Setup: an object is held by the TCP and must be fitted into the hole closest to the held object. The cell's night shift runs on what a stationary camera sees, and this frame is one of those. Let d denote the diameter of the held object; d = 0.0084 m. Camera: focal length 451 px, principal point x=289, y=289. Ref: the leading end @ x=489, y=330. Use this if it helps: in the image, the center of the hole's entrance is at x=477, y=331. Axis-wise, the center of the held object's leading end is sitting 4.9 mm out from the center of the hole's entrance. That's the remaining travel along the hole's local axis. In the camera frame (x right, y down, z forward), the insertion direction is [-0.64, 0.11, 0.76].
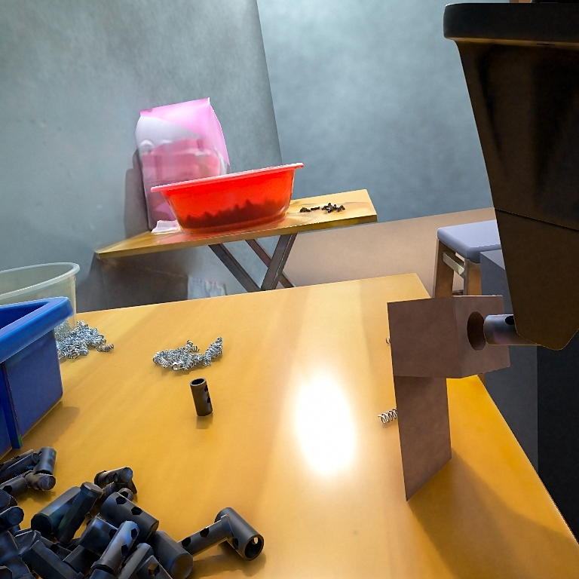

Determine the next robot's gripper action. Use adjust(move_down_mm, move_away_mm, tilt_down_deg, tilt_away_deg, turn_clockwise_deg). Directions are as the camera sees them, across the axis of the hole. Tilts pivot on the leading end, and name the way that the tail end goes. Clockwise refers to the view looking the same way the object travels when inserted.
adjust(0.2, 2.6, -1, -5, 0)
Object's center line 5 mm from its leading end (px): x=507, y=329
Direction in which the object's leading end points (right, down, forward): [-0.70, 0.08, 0.71]
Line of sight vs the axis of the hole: 62°
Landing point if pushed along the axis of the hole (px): x=472, y=330
